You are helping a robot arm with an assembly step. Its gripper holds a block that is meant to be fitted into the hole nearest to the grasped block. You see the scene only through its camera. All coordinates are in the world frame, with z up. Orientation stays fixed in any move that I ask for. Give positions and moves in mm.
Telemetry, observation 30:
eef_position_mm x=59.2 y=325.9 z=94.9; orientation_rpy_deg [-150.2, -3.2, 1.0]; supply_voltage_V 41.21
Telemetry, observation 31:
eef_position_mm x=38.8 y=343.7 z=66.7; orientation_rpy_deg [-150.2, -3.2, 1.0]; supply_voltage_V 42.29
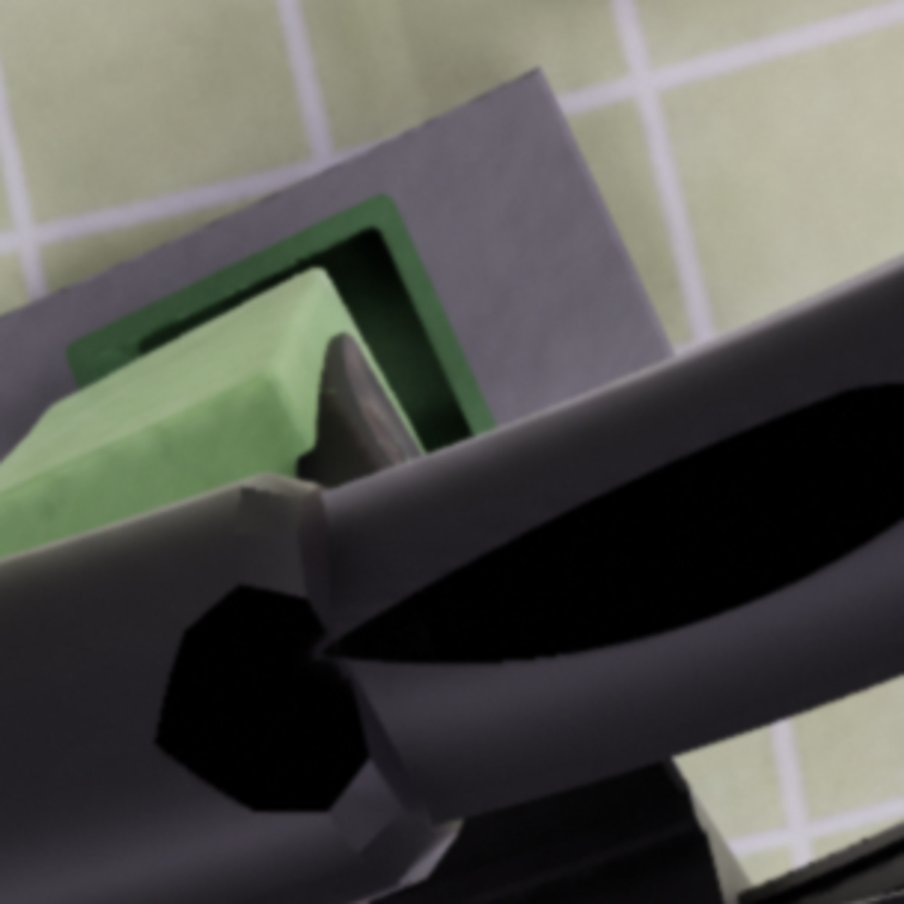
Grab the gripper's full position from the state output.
x=38.8 y=343.7 z=66.7
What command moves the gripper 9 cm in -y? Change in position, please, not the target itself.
x=0.0 y=-90.0 z=0.0
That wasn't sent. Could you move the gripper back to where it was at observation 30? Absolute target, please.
x=59.2 y=325.9 z=94.9
